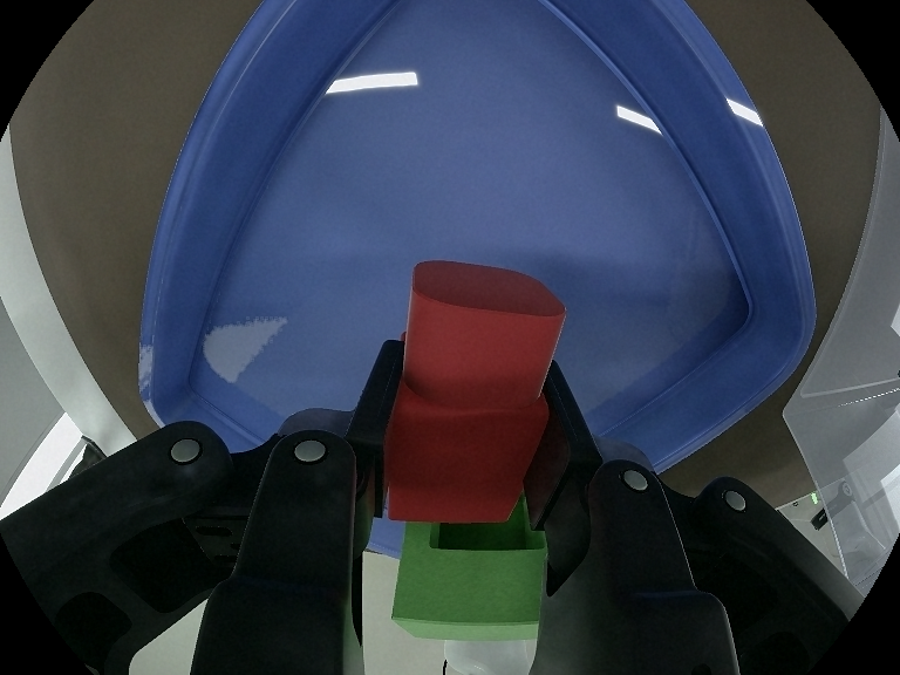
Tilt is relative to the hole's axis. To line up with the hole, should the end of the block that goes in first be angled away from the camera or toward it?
away
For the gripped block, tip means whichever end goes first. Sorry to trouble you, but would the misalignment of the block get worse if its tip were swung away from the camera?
No
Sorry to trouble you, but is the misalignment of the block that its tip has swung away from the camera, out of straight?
No
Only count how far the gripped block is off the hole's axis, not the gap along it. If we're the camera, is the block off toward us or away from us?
away from us
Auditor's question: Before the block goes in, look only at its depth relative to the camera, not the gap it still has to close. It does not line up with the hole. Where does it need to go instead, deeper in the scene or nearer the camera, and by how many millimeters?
Nearer the camera, 2.1 mm
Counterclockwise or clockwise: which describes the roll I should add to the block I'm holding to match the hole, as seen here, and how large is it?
Clockwise, 8°.
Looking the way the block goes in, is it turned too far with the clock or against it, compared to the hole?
Against it
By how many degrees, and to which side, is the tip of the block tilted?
9° to the left
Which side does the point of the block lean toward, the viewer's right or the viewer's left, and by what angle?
The viewer's left, 9°
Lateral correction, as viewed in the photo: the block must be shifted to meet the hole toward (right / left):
Right
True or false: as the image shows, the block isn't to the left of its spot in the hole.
False
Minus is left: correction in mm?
12.7 mm
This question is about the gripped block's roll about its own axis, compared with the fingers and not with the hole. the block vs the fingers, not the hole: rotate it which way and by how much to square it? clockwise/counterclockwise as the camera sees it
clockwise, 8°
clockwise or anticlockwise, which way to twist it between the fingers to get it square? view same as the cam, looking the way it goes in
clockwise
